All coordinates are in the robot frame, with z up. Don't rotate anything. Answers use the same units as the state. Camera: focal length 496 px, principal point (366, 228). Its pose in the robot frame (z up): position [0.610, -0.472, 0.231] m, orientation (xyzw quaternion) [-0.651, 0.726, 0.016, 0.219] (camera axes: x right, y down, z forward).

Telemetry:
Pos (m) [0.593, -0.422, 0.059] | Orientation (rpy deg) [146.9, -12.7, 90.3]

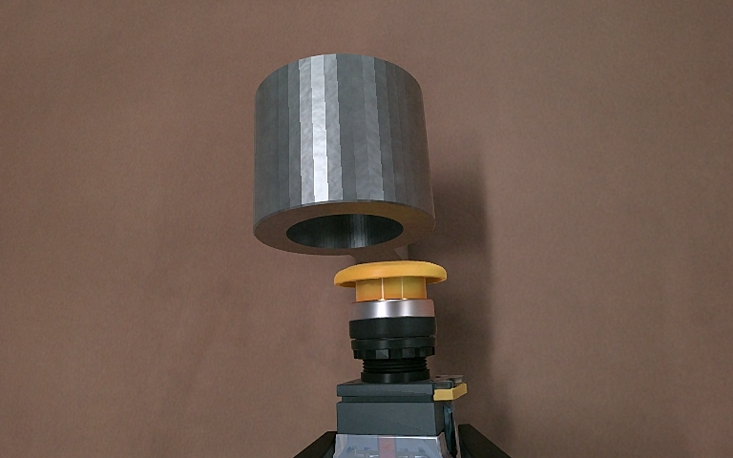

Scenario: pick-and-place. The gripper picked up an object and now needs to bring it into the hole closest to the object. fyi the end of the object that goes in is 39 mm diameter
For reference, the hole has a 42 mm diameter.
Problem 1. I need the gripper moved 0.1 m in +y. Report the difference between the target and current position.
[0.000, 0.100, 0.000]
